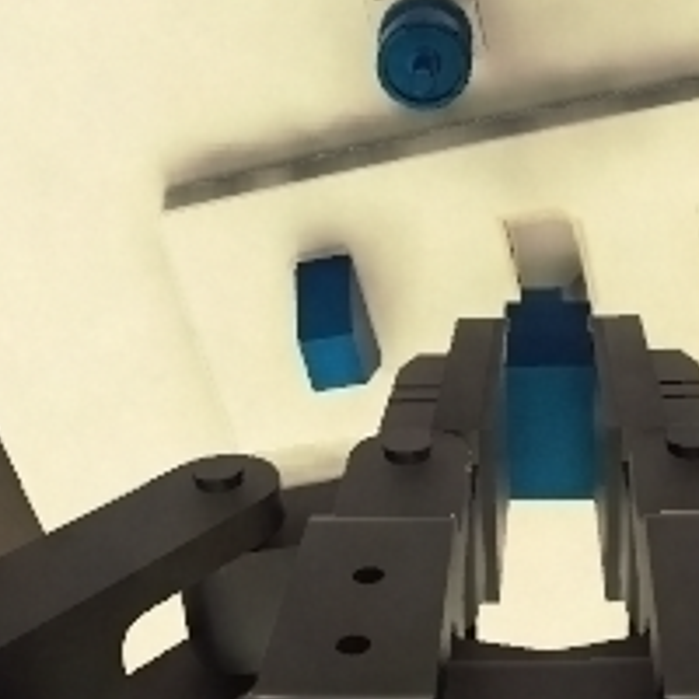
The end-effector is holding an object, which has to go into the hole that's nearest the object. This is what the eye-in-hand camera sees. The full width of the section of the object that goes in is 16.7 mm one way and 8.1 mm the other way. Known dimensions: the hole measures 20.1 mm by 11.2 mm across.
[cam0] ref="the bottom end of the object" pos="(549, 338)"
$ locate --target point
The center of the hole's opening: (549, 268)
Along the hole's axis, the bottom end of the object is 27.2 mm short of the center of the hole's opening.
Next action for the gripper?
Tilt the object's back end 4° right, pivoting on its leading end. Twist it 10° counterclockwise, as seen from its back end. Move the object 1.9 mm right and 2.8 mm away from the camera. Then guide it straight in.

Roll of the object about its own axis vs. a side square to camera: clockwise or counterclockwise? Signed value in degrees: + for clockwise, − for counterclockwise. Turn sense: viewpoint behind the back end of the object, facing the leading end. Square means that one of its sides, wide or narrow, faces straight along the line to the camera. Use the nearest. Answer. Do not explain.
0

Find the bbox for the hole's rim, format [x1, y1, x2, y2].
[506, 213, 588, 322]

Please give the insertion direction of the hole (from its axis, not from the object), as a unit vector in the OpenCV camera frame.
[-0.04, -0.44, 0.90]

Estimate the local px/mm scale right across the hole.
6.0

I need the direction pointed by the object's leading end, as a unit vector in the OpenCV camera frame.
[0.03, -0.42, 0.91]

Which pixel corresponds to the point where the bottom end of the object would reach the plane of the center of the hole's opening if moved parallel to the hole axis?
(535, 255)
